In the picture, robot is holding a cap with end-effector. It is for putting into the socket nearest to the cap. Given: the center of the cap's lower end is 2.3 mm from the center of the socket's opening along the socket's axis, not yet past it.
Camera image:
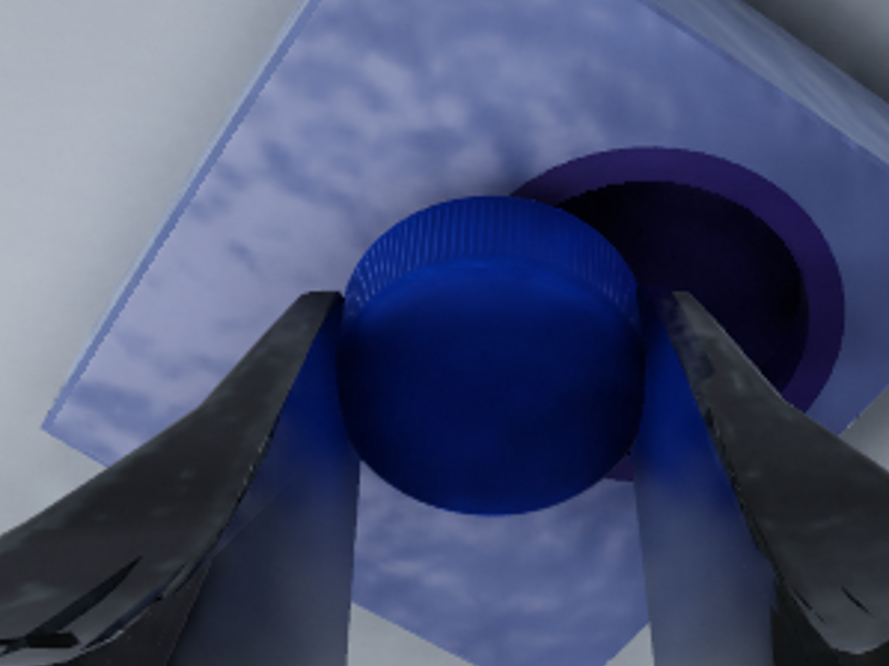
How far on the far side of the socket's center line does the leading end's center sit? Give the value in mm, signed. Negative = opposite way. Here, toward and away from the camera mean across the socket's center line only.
-0.4
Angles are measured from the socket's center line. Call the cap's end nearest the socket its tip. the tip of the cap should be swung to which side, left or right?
right
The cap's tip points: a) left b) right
a
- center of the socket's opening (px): (646, 326)
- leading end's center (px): (492, 329)
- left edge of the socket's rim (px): (483, 319)
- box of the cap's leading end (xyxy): [340, 194, 644, 451]
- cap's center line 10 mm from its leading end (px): (491, 386)
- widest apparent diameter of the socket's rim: 325 px
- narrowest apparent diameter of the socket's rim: 272 px
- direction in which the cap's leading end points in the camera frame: [-0.01, -0.45, 0.89]
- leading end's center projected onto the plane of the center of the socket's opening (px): (493, 317)
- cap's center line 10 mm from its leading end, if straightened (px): (485, 386)
